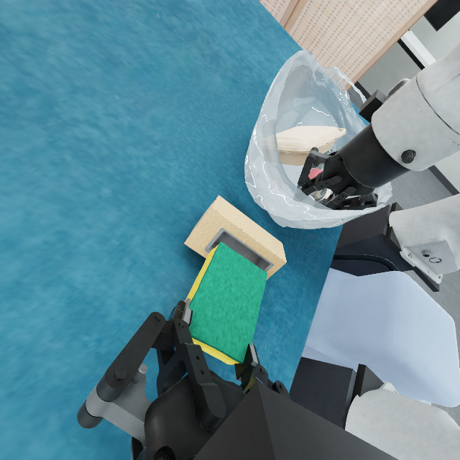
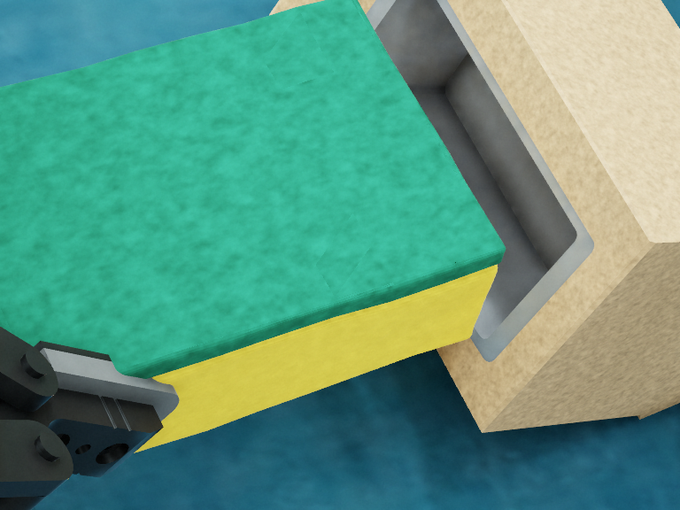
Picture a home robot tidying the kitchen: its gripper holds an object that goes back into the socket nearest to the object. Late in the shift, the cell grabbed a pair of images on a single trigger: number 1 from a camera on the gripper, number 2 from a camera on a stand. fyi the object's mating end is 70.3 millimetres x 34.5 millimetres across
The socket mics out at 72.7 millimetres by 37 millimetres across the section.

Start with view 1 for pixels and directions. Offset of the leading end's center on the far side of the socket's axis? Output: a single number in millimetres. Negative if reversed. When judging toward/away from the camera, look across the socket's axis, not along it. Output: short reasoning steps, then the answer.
View 1: leading end at (237, 262), socket at (238, 257)
View 2: leading end at (416, 163), socket at (449, 156)
Let g be the gap along the axis, d the offset away from view 1's camera, and s the offset to the right in view 1
s ≈ -0.4 mm
In view 1 it looks 6.0 mm out along the axis: 0.56 g + 0.83 d = 6.0
In view 2 it looks 1.4 mm across the axis (down is positive): 0.95 d + 0.32 s = 1.4
Solving: g = 8.3 mm, d = 1.6 mm
Answer: +1.6

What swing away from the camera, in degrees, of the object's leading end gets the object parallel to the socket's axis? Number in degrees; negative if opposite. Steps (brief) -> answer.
Leading end at (237, 262)
50 mm back along its center line: (224, 299)
If it were straight, that would be at (233, 290)
The difference has a component of 12.1 px away from the camera
At about 0.73 px/mm, that's 12.1 / 0.73 = 16.6 mm
Its back end leans asin(16.6 / 50) = 19° that way, so its leading end points toward the camera
Answer: +19

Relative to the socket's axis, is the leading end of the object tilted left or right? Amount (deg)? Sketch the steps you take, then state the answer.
Leading end at (237, 262)
50 mm back along its center line: (224, 299)
If it were straight, that would be at (233, 290)
The difference has a component of 8.7 px left
At about 0.97 px/mm, that's 8.7 / 0.97 = 9.0 mm
Its back end leans asin(9.0 / 50) = 10° that way, so its leading end points right
Answer: 10° right
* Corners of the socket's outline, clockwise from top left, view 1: (224, 230), (270, 263), (251, 281), (207, 250)
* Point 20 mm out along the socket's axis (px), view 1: (237, 266)
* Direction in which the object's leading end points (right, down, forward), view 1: [0.32, -0.67, 0.67]
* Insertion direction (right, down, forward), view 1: [0.12, -0.43, 0.89]
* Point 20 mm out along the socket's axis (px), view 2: (376, 156)
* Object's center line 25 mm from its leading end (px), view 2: (308, 195)
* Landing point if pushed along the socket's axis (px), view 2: (446, 163)
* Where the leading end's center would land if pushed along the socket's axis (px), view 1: (238, 258)
